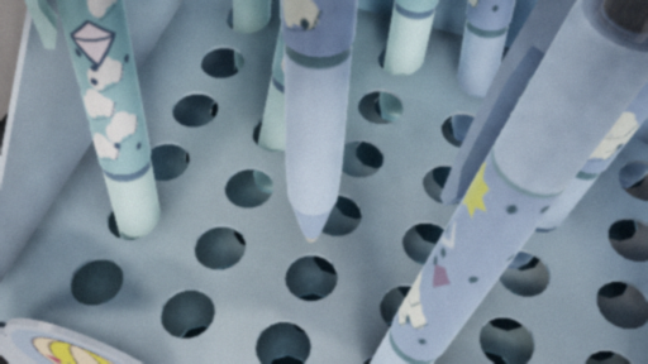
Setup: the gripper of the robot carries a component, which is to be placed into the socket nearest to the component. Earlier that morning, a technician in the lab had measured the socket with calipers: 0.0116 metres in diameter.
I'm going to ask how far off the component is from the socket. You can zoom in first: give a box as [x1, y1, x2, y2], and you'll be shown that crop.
[220, 110, 440, 330]
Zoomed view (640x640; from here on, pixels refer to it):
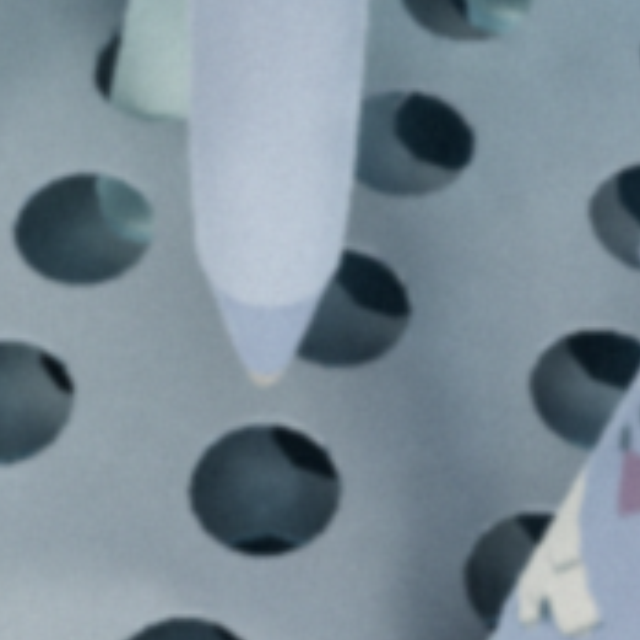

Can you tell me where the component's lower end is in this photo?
(264, 372)

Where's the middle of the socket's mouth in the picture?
(264, 486)

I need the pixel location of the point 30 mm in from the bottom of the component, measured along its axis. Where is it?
(276, 77)

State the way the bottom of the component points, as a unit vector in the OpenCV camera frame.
[-0.03, 0.64, 0.77]

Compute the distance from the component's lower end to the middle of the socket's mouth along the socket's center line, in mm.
18 mm

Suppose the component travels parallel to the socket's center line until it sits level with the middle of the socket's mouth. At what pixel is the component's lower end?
(270, 486)

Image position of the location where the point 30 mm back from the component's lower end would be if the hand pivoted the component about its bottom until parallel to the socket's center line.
(252, 122)

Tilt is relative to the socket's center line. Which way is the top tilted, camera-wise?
Away from the camera.

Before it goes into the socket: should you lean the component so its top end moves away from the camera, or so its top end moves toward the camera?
toward

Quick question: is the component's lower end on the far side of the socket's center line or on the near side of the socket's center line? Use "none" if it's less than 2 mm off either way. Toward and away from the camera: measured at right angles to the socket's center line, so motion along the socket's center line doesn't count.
none

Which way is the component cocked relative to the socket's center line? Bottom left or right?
left
